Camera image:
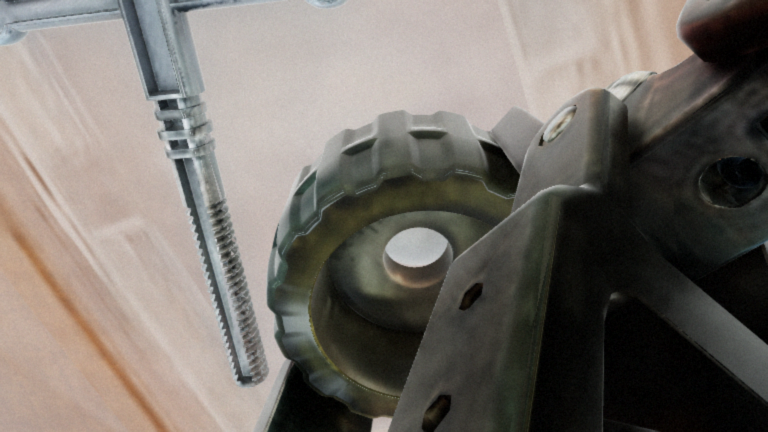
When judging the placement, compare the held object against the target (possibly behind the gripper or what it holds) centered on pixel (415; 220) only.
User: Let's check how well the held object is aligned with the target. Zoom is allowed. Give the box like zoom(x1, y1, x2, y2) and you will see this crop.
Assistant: zoom(320, 60, 680, 420)
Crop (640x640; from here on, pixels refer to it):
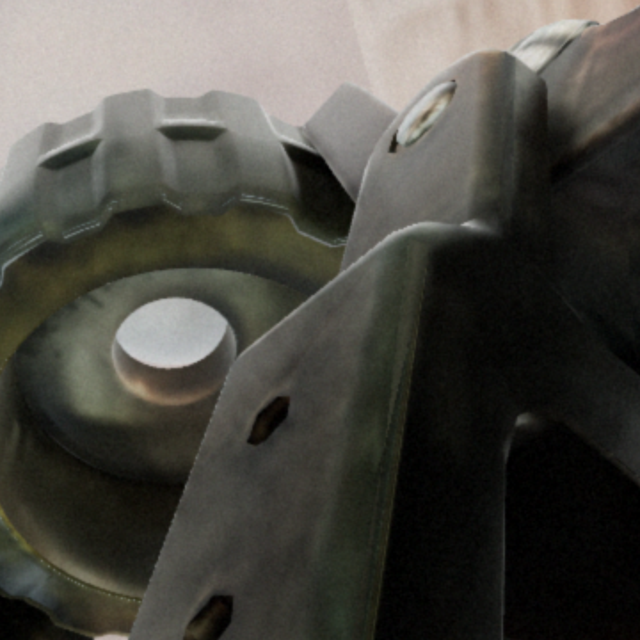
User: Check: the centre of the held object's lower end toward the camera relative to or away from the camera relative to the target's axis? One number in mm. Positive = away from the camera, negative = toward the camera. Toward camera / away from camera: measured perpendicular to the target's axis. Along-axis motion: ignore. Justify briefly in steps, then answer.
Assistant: Leading end at (169, 315), target at (170, 286)
Gap along the axis ≈ 3.2 mm
Pushed straight on, it lands at (170, 305)
Its miss has a component of 19.2 px away from the camera
Scale that way ≈ 6.94 px/mm
Offset = 19.2 / 6.94 = 2.8 mm
=> 2.8
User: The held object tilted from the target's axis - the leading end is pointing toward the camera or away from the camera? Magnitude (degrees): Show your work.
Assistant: Leading end at (169, 315)
20 mm back along its center line: (180, 400)
If it were straight, that would be at (164, 388)
The difference has a component of 11.3 px away from the camera
At about 7.97 px/mm, that's 11.3 / 7.97 = 1.4 mm
Its rear end leans asin(1.4 / 20) = 4° that way, so its leading end points toward the camera
=> 4° toward
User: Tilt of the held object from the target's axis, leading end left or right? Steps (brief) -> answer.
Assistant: Leading end at (169, 315)
20 mm back along its center line: (180, 400)
If it were straight, that would be at (164, 388)
The difference has a component of 16.4 px right
At about 9.05 px/mm, that's 16.4 / 9.05 = 1.8 mm
Its rear end leans asin(1.8 / 20) = 5° that way, so its leading end points left
=> left
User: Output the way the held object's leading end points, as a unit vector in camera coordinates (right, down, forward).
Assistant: [-0.01, -0.44, 0.90]
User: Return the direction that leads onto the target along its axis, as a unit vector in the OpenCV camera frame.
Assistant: [0.08, -0.37, 0.93]
